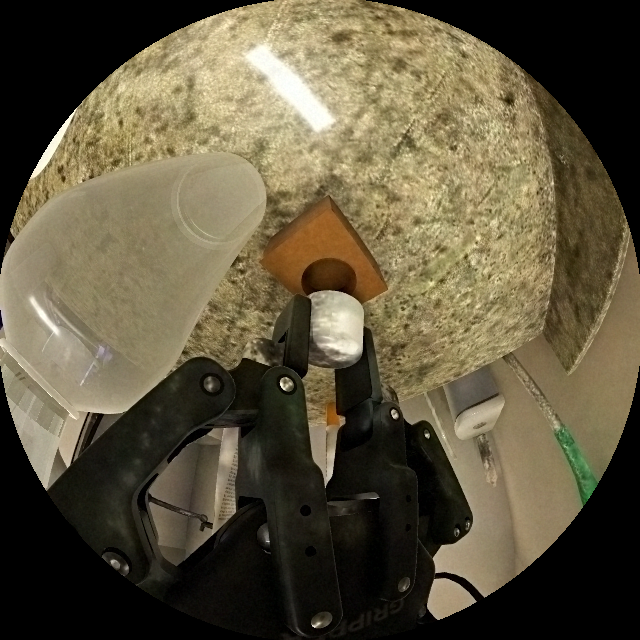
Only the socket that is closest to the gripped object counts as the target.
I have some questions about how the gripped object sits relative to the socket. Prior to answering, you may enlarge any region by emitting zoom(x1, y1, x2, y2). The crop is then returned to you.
zoom(220, 220, 400, 400)
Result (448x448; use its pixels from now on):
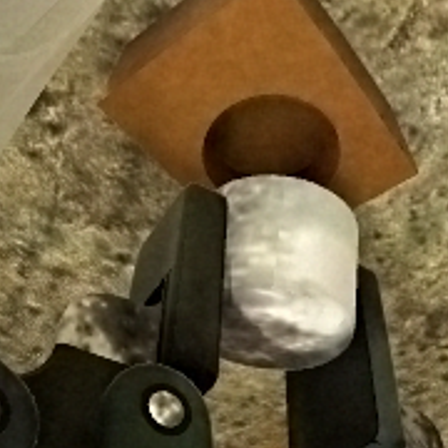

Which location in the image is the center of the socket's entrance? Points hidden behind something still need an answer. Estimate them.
(271, 155)

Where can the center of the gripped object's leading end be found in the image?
(278, 229)

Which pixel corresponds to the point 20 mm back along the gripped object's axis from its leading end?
(265, 328)

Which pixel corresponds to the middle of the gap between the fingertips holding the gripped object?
(257, 261)

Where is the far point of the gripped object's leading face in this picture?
(282, 272)

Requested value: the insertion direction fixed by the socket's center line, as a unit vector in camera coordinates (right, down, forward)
[0.00, -0.68, 0.73]

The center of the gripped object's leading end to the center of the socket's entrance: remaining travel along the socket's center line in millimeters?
30 mm

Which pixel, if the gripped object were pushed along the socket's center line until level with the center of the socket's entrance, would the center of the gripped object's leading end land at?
(272, 141)

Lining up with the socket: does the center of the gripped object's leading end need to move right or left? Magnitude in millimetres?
0 mm

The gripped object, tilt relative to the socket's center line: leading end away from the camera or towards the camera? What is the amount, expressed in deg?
towards, 12°

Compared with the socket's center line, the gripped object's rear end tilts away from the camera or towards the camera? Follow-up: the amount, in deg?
away, 12°

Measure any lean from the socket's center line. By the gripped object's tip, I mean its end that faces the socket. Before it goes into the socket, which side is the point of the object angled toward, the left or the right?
It's angled toward the right.

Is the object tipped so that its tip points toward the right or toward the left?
Its tip points toward the right.

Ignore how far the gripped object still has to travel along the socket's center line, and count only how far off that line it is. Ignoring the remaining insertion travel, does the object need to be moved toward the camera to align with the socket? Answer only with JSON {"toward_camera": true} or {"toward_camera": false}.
{"toward_camera": false}

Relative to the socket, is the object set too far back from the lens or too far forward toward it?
Too far forward toward the lens, 4 mm.

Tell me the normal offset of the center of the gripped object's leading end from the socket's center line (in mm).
4 mm
